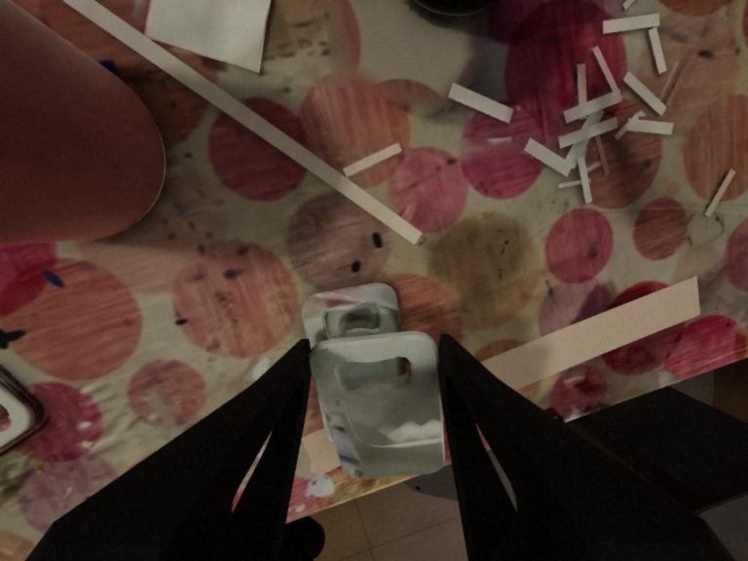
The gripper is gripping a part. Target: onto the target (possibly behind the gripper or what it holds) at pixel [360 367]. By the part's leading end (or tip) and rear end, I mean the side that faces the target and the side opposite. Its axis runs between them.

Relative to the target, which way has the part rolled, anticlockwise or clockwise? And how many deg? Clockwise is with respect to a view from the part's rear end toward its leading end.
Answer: Anticlockwise, 1 degree
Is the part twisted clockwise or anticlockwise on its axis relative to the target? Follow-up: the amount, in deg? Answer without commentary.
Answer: Anticlockwise, 1 degree
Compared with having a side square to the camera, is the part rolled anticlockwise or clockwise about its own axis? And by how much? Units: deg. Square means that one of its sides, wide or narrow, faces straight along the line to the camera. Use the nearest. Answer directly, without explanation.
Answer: Anticlockwise, 7 degrees
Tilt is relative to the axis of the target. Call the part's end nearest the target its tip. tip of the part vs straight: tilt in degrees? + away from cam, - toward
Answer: -16°
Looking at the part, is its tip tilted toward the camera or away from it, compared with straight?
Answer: toward
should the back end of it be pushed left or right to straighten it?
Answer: right
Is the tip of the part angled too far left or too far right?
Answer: Too far right
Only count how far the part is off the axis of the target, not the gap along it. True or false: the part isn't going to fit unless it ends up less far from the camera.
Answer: True
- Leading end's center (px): [383, 410]
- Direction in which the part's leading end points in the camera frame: [0.02, -0.47, 0.88]
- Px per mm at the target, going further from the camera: 1.8
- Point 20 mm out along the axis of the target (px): [365, 386]
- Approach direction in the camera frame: [-0.15, -0.17, 0.97]
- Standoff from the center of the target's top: 31 mm
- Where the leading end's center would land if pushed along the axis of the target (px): [373, 376]
